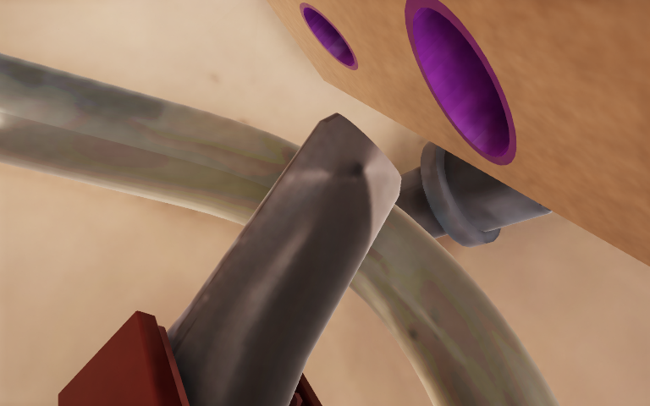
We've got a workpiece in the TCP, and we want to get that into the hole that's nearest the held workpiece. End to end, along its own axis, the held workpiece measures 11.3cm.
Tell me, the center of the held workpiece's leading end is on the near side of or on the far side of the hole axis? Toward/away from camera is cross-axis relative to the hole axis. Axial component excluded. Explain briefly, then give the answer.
Leading end at (370, 149), hole at (462, 93)
Gap along the axis ≈ 16.2 mm
Pushed straight in, it lands at (424, 96)
Its miss has a component of 29.4 px to the far side
Scale that way ≈ 1.88 px/mm
Offset = 29.4 / 1.88 = 15.6 mm
Answer: far side
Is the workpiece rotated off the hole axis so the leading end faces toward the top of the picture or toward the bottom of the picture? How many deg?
up, 13°
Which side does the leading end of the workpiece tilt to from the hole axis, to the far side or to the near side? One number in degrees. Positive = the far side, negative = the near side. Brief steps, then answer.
If it were straight, the workpiece would be seen about 80° from end-on
It's seen about 75° from end-on
Its rear end leans 80 - 75 = 5° to the near side, so its leading end points to the far side
Answer: 5
